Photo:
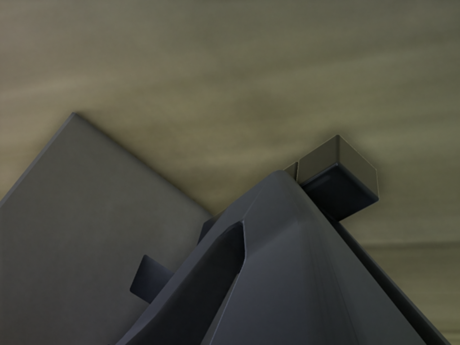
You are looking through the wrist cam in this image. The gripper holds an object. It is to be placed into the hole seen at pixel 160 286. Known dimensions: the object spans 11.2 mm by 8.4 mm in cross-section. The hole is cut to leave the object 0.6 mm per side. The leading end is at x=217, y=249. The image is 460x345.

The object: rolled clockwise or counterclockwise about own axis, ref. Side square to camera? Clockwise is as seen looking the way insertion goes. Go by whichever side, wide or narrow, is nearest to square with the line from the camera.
counterclockwise
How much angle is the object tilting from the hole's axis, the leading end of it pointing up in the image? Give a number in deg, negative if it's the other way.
0
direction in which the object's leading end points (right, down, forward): [-0.65, 0.48, 0.59]
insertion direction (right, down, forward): [-0.65, 0.48, 0.59]
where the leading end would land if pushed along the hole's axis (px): x=194, y=263
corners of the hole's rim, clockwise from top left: x=144, y=253, x=188, y=282, x=176, y=320, x=128, y=291
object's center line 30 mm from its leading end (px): x=320, y=188
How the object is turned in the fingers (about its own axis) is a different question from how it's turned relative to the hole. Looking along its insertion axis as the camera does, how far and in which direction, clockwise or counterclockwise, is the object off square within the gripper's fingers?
It's 5° counterclockwise off square in the fingers.
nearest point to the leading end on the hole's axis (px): x=183, y=272
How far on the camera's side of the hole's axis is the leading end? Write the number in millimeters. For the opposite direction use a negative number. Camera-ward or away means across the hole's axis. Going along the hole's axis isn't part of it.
-12
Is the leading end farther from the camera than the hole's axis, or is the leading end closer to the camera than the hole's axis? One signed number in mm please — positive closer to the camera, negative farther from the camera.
-12
